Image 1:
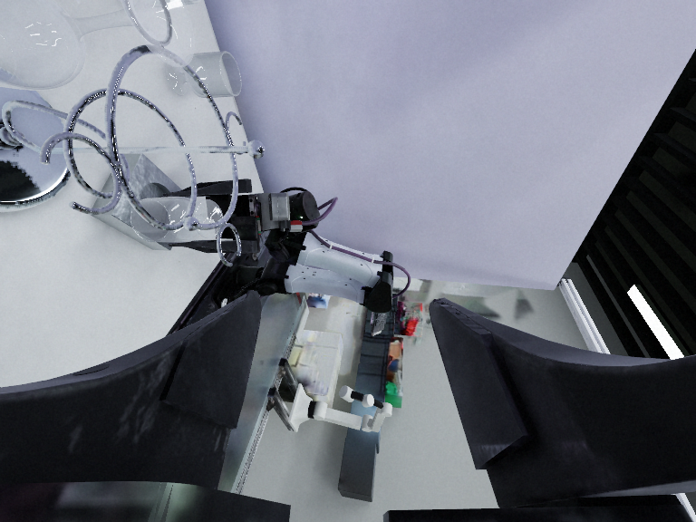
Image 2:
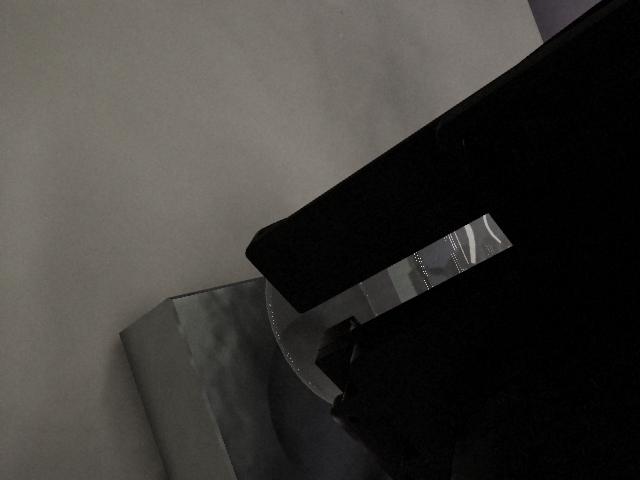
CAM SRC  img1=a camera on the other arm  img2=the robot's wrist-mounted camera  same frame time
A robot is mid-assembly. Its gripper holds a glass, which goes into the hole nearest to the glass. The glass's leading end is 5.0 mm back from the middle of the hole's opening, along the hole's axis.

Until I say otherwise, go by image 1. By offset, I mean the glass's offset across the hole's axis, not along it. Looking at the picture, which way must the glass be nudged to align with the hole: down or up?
Up

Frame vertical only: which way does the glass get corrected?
Toward the top

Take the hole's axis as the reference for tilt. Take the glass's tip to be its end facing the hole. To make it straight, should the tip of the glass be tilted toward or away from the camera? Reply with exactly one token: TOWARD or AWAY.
TOWARD

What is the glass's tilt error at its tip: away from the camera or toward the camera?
The tip is off by 7° away from the camera.

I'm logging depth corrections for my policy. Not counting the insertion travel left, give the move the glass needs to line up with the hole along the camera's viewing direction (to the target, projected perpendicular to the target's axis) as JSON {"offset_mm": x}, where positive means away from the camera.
{"offset_mm": 19}

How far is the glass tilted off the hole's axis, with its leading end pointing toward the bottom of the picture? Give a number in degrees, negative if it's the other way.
3

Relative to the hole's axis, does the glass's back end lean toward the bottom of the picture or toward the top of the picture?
Up
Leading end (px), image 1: x=152, y=220
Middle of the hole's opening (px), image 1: x=157, y=205
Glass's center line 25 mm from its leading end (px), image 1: x=164, y=220
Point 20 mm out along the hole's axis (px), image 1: x=168, y=205
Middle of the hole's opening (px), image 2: x=345, y=401
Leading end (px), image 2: x=330, y=321
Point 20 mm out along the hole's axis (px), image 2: x=383, y=388
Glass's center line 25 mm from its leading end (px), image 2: x=380, y=295
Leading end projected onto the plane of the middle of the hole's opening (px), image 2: x=322, y=325
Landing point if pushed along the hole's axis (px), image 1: x=149, y=220

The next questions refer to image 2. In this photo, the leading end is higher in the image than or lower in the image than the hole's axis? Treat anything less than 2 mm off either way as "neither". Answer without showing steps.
Higher

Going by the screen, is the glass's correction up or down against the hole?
The correction is down on the screen.

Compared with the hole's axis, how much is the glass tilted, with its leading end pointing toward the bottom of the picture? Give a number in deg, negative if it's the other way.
1

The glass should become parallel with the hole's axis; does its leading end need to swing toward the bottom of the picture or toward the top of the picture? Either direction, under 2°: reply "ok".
ok
